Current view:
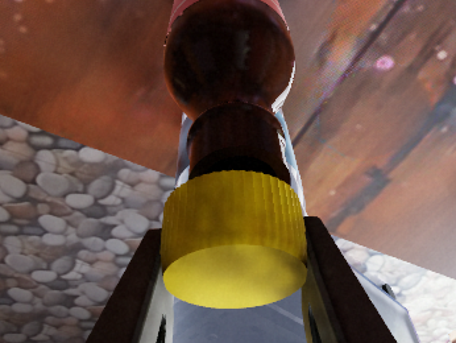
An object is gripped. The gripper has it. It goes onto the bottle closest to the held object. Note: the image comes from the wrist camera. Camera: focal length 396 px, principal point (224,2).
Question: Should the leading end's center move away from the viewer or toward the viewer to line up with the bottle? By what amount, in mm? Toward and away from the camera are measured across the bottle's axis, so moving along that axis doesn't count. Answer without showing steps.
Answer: 0.5 mm toward
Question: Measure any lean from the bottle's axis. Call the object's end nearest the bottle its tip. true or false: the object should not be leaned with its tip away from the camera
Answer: false
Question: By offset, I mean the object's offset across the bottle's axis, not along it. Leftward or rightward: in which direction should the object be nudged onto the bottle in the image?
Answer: Rightward
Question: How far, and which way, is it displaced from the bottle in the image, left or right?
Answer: 2.1 mm left
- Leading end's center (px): (232,210)
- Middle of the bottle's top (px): (239,185)
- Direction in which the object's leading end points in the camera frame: [-0.03, -0.56, 0.83]
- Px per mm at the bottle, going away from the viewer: 3.0
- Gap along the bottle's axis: 6.2 mm
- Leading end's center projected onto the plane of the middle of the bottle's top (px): (231,188)
